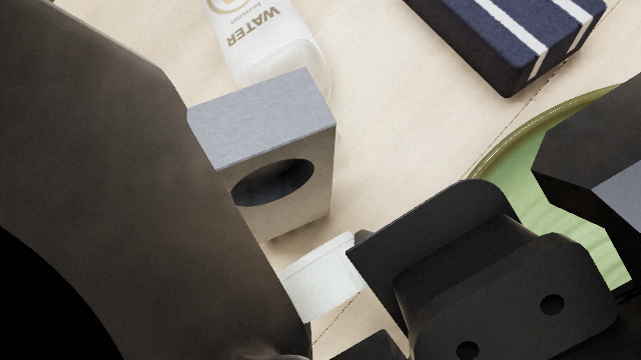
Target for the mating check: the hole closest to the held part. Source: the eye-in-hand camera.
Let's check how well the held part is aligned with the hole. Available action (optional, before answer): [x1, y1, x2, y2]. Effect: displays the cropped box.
[180, 90, 450, 360]
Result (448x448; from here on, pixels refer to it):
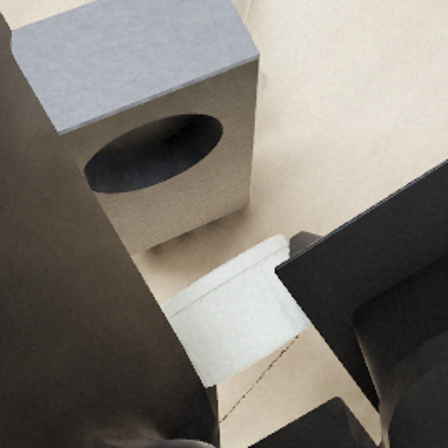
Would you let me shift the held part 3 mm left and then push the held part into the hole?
Not yet. Swing the held part's back end 7 degrees left and 7 degrees towards the camera, pivoting on its leading end. Then make that move, and guide it straight in.
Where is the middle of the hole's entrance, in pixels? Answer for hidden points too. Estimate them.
(154, 156)
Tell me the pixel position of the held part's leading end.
(220, 271)
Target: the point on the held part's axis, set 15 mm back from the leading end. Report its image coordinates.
(255, 331)
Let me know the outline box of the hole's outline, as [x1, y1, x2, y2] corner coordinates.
[81, 114, 222, 193]
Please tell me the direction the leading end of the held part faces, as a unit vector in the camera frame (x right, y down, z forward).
[-0.52, -0.82, 0.23]
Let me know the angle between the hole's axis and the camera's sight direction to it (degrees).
66 degrees
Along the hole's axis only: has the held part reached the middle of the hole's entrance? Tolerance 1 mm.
No
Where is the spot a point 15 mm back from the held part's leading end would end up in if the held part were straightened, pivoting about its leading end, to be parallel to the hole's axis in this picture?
(248, 335)
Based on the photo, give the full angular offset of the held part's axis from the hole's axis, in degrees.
10 degrees
